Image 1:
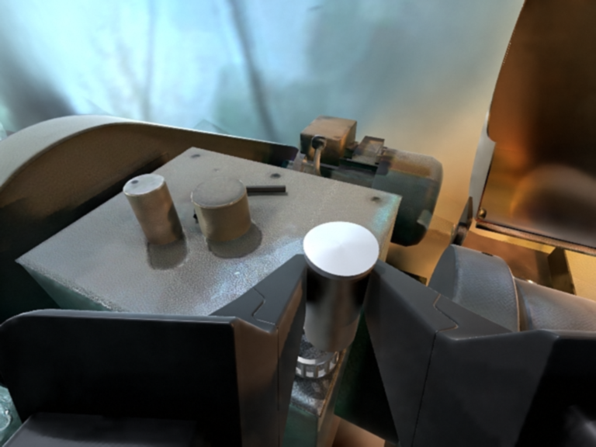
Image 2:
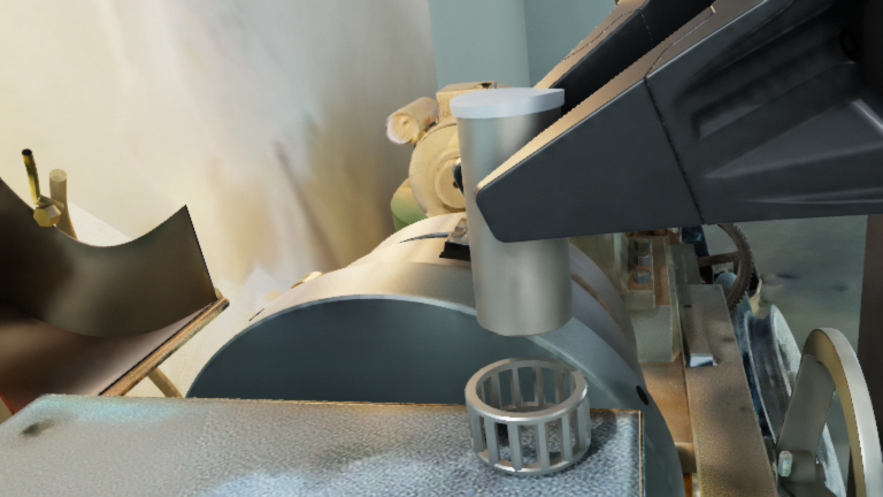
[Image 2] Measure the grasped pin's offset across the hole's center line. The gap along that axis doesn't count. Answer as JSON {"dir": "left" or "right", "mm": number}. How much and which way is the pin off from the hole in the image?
{"dir": "right", "mm": 1.3}

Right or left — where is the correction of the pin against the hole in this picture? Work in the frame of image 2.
Left

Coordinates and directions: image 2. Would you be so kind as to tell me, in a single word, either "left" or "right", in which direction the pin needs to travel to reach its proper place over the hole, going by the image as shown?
left

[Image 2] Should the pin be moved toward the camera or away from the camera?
toward the camera
